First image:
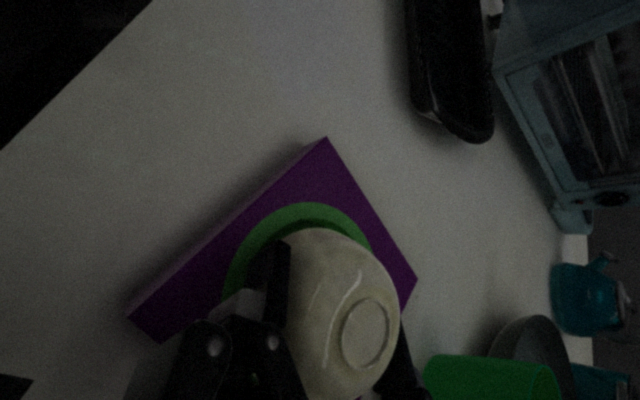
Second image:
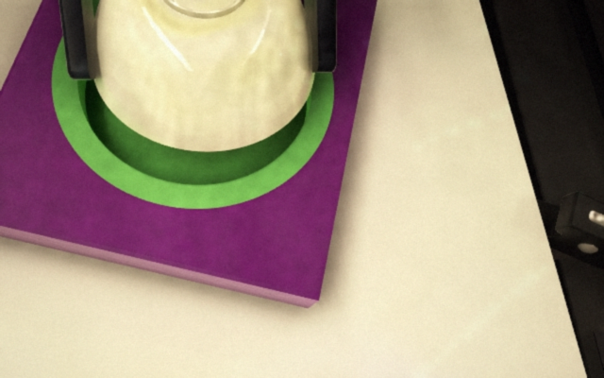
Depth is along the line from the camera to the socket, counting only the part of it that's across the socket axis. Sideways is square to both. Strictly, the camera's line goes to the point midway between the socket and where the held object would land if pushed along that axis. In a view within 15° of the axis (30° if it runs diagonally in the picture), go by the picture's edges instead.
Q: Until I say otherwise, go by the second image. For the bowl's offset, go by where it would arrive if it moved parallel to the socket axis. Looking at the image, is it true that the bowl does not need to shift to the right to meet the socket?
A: Yes
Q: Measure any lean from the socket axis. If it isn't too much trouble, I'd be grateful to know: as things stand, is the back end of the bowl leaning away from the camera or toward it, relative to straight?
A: Away
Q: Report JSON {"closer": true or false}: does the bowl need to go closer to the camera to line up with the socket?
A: {"closer": true}
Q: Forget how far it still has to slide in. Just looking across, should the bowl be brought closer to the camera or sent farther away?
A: closer
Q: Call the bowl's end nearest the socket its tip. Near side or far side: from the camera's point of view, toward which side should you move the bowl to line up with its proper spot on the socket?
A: Near side
